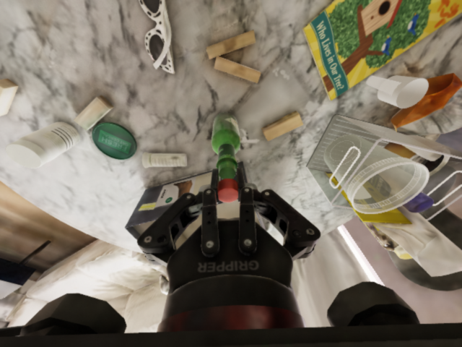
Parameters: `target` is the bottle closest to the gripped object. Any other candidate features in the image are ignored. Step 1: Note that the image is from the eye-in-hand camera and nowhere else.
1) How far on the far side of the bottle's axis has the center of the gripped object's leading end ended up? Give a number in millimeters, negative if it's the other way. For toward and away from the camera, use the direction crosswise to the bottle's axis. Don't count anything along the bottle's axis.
1
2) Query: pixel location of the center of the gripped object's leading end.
(227, 186)
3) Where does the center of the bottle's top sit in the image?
(227, 173)
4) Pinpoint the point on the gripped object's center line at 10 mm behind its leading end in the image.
(228, 192)
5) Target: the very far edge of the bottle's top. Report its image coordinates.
(227, 180)
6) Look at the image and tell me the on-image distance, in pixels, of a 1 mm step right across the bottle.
0.8
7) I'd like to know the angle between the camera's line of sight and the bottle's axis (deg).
37°
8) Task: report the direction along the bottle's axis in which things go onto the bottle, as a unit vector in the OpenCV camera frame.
[-0.03, -0.60, 0.80]
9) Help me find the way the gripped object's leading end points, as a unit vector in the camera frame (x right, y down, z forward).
[-0.04, -0.64, 0.77]
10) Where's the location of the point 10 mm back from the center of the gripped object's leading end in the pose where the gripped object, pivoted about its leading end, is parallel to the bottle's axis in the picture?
(228, 192)
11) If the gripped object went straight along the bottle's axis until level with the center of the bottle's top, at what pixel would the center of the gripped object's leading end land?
(227, 174)
